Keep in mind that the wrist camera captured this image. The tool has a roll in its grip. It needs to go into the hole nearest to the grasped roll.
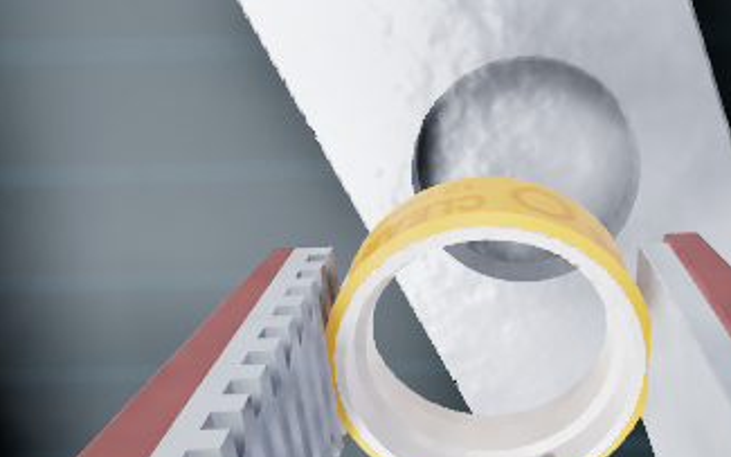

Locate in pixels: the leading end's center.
x=489, y=314
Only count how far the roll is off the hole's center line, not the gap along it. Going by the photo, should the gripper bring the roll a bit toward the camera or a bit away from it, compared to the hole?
A bit toward the camera, 7.7 mm.
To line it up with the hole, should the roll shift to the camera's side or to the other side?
the camera's side
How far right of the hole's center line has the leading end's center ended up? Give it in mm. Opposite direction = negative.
-6.2
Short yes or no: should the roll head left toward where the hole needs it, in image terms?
No
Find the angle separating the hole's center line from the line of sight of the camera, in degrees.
16
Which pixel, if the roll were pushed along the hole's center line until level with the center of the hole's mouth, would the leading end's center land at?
x=490, y=227
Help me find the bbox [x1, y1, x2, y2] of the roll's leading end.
[346, 174, 631, 430]
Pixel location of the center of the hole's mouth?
x=526, y=177
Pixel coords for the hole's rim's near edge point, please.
x=519, y=56
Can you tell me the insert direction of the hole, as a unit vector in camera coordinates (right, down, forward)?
[-0.01, -0.44, 0.90]
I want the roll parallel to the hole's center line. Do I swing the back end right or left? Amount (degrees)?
0°
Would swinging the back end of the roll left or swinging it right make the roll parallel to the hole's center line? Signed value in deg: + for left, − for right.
0
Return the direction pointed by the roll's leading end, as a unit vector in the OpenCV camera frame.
[-0.02, -0.44, 0.90]
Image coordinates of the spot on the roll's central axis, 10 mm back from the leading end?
x=490, y=356
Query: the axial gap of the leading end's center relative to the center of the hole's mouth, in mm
30.7
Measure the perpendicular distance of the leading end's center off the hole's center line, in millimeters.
9.9
